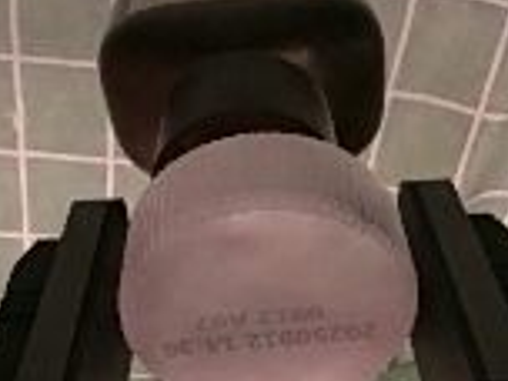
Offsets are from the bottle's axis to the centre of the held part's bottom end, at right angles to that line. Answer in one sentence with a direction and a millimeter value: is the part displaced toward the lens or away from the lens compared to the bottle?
It is displaced 4.3 mm toward the lens.
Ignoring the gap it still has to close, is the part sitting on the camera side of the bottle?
Yes
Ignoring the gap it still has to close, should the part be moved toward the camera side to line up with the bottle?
No
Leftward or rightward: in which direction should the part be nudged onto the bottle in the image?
Leftward
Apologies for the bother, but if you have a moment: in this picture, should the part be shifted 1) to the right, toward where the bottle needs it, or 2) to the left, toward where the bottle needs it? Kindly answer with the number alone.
2
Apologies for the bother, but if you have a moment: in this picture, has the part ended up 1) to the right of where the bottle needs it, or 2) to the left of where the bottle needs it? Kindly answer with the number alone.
1
